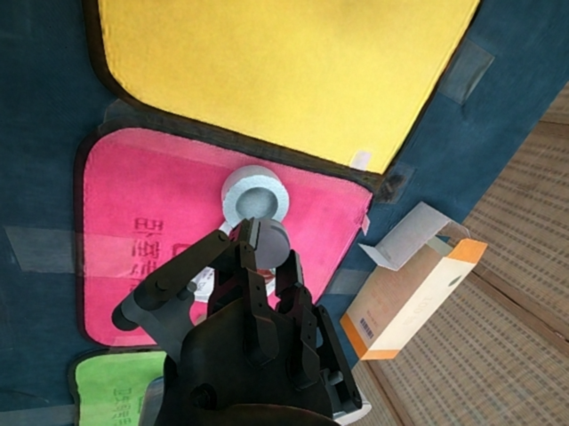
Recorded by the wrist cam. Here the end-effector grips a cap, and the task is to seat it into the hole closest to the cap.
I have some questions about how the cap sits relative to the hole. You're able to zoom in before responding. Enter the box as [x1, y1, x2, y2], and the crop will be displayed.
[190, 160, 320, 290]
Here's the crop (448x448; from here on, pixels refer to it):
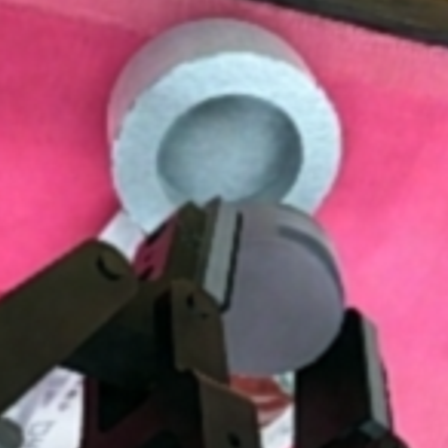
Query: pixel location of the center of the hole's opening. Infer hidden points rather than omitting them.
(231, 161)
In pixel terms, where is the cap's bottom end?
(260, 269)
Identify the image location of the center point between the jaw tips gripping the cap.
(269, 296)
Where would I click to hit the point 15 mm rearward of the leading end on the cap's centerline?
(262, 301)
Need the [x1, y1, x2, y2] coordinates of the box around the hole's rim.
[156, 94, 303, 223]
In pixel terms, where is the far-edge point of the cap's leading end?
(281, 330)
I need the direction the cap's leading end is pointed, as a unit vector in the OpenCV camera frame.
[-0.11, -0.41, 0.91]
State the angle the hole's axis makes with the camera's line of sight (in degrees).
30
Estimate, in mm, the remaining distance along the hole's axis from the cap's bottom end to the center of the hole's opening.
31 mm
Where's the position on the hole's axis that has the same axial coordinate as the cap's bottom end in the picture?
(254, 220)
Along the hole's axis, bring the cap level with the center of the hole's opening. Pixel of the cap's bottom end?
(237, 207)
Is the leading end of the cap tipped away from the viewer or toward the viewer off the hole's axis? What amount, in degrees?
9 degrees away
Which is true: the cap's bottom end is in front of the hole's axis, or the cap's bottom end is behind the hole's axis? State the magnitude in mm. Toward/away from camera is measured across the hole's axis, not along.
15 mm behind
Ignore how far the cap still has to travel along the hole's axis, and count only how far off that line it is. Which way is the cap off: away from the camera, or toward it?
away
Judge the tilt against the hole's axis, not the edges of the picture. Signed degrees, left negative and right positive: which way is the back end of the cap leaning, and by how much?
-8°
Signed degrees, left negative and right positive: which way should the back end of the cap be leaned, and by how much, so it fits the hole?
+8°
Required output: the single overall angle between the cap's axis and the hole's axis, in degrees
12
